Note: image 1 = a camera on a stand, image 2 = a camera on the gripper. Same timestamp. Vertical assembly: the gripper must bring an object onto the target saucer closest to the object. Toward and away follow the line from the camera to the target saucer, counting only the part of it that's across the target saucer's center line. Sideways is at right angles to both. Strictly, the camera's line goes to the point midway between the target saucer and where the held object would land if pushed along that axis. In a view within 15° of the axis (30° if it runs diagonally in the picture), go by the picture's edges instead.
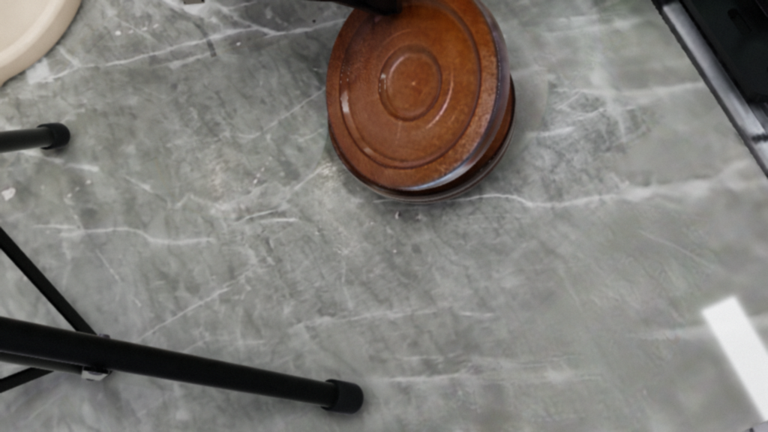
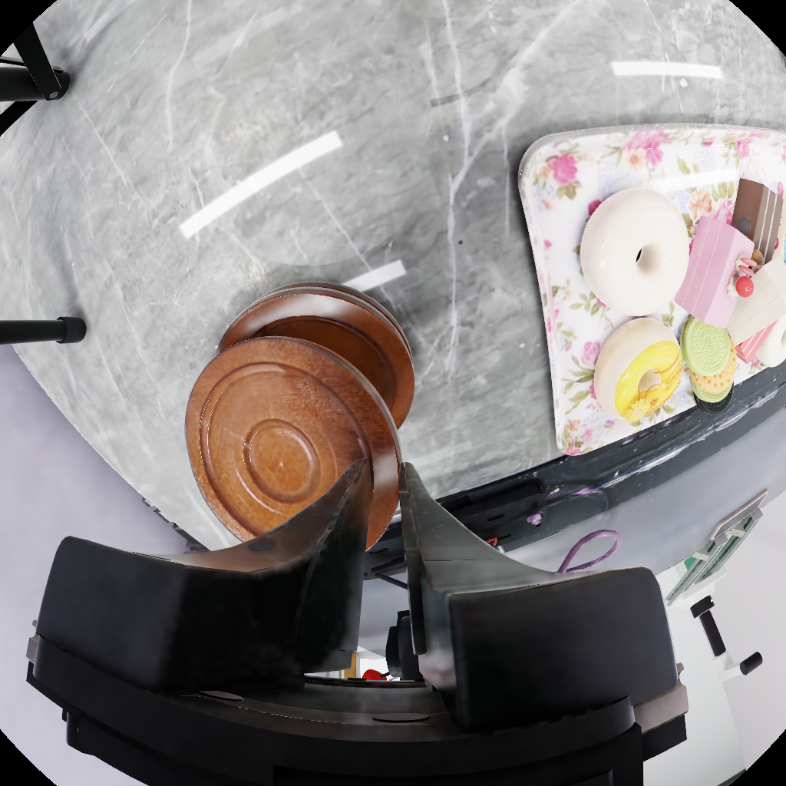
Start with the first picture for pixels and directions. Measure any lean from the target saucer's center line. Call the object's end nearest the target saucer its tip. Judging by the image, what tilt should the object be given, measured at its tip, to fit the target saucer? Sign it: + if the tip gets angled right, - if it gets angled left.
-28°

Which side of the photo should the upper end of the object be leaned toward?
The right.

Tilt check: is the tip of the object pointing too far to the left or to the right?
right

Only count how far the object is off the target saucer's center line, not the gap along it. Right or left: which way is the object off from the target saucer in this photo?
It's off to the right.

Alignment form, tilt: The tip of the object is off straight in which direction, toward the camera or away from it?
The tip is off straight by 6° away from the camera.

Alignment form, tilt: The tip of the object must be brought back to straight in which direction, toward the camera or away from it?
The tip must be brought back 6° toward the camera.

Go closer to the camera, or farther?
Farther.

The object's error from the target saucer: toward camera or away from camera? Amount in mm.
Toward camera, 10 mm.

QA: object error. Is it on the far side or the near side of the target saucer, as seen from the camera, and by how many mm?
Near side, 10 mm
